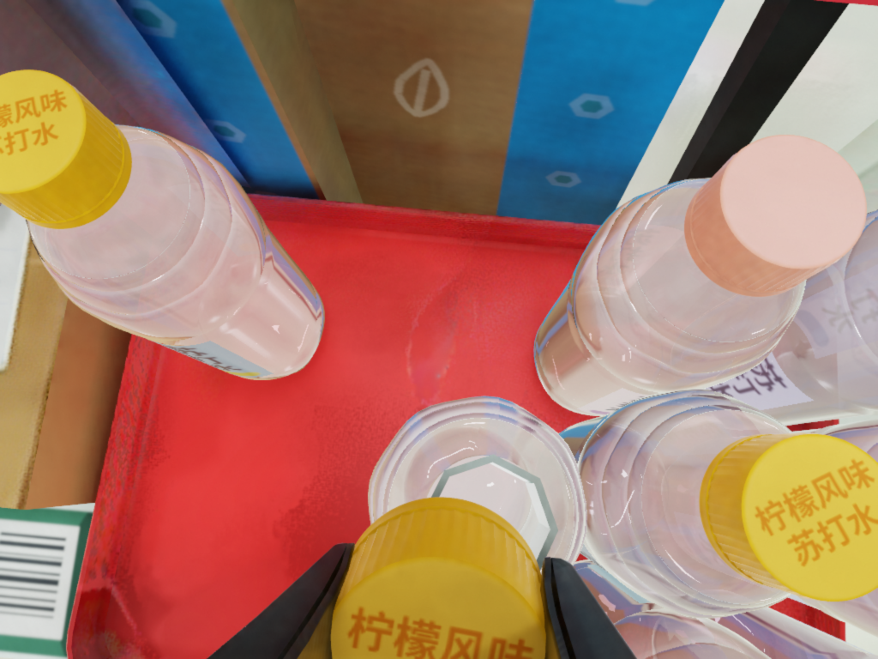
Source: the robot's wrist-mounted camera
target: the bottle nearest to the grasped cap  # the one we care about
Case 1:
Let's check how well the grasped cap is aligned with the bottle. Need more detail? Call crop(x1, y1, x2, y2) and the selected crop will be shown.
crop(240, 269, 630, 659)
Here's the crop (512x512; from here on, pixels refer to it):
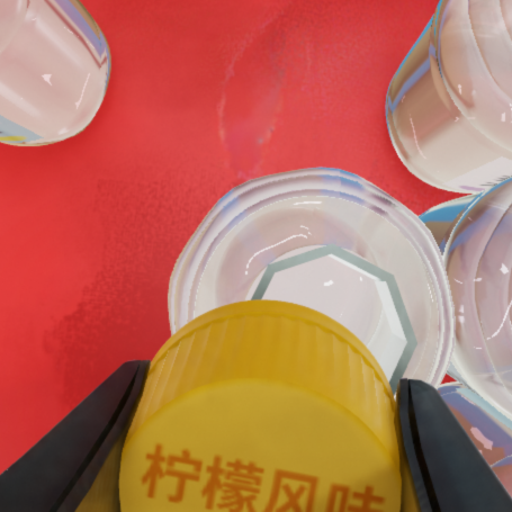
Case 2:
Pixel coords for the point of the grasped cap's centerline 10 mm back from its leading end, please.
(260, 474)
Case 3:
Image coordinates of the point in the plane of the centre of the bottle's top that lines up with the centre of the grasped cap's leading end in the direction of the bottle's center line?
(267, 400)
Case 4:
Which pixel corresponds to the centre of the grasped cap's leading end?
(265, 426)
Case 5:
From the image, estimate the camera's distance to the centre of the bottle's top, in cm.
12.3 cm
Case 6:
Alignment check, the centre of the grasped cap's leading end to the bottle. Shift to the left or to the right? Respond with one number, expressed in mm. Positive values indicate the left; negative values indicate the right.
-8.6
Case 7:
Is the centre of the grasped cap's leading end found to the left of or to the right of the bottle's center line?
Left
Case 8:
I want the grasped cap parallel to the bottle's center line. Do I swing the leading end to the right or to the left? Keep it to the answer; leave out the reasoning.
Left
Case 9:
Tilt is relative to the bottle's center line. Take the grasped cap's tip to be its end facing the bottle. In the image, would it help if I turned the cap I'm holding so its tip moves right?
No
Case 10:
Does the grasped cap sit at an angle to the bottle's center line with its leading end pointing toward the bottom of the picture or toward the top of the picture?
Up
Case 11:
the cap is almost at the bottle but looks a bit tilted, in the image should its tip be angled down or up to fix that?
its tip should be angled down.
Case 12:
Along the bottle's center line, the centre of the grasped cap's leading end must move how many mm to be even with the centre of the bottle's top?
Unclear from nearly end-on: roughly 8 to 22 mm. A side view would settle it.
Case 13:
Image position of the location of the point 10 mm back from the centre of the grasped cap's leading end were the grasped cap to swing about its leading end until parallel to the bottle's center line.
(264, 444)
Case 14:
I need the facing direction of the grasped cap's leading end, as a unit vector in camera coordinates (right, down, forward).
[0.06, -0.10, 0.99]
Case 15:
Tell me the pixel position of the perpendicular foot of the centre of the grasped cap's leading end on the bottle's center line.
(336, 349)
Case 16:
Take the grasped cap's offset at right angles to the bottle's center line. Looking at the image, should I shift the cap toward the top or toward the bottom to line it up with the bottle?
Shift it toward the top of the image.
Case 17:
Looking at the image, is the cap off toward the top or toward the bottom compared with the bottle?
It's off toward the bottom of the image.
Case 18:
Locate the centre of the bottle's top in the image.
(327, 335)
